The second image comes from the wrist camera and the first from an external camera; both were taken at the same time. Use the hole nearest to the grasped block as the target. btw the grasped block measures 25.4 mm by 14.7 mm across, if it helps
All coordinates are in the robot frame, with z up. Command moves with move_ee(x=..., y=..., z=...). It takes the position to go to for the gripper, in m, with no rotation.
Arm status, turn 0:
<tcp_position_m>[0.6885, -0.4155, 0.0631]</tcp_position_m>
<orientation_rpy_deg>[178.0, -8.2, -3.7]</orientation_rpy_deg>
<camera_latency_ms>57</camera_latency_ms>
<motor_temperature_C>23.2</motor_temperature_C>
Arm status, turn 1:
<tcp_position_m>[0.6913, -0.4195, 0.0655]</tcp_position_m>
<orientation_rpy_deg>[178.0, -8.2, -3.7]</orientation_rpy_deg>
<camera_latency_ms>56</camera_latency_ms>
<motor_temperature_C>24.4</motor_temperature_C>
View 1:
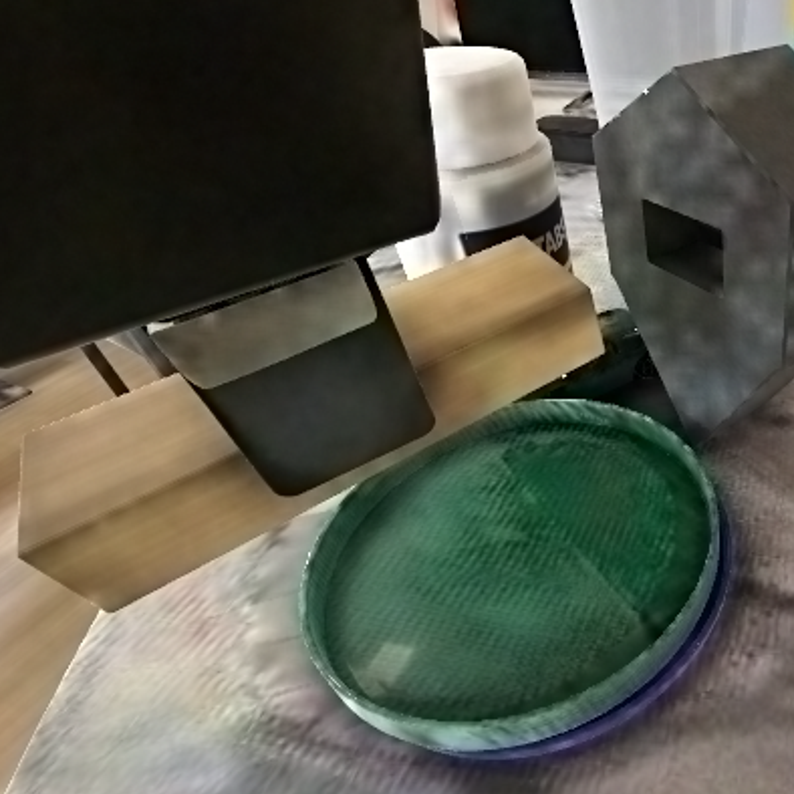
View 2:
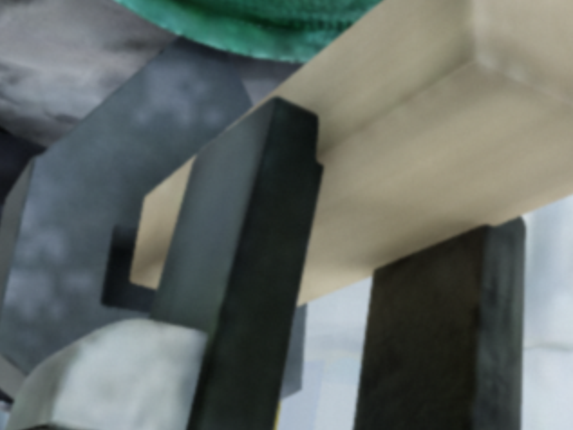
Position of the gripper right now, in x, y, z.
[0.6913, -0.4195, 0.0655]
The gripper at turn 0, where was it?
[0.6885, -0.4155, 0.0631]
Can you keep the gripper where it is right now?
move_ee(x=0.6913, y=-0.4195, z=0.0655)
